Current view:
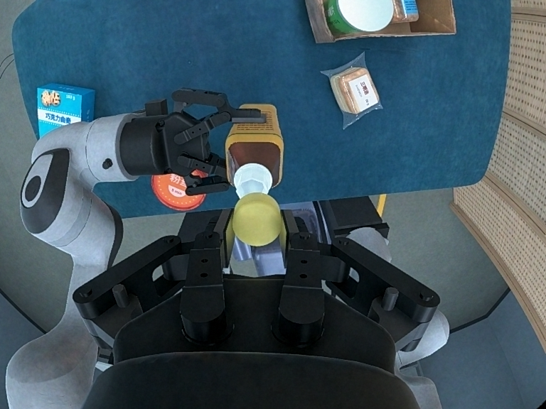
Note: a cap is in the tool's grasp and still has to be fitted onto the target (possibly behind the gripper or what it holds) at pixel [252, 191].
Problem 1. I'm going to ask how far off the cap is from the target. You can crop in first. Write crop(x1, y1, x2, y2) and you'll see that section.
crop(220, 140, 350, 270)
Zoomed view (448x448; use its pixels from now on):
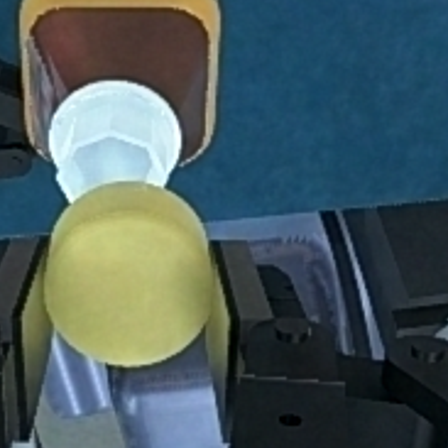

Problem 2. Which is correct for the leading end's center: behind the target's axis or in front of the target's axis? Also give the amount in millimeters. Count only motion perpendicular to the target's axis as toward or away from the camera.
5.0 mm in front

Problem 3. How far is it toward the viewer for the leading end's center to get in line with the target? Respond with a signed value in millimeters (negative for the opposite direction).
-5.0

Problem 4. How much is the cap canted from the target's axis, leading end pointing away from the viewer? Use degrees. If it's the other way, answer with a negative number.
14.3

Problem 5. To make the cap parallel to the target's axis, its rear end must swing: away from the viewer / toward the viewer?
Away

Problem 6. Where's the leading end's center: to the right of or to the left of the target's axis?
Right

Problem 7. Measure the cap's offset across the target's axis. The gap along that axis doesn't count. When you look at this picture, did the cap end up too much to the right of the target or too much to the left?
right

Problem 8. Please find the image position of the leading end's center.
(128, 255)

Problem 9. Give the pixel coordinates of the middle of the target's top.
(112, 178)

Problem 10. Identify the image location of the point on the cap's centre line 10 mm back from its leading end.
(128, 277)

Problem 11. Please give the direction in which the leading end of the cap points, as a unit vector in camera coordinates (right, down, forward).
[-0.06, -0.36, 0.93]

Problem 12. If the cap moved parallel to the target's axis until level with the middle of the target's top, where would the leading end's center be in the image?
(132, 160)

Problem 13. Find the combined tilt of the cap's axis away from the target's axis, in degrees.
14.3
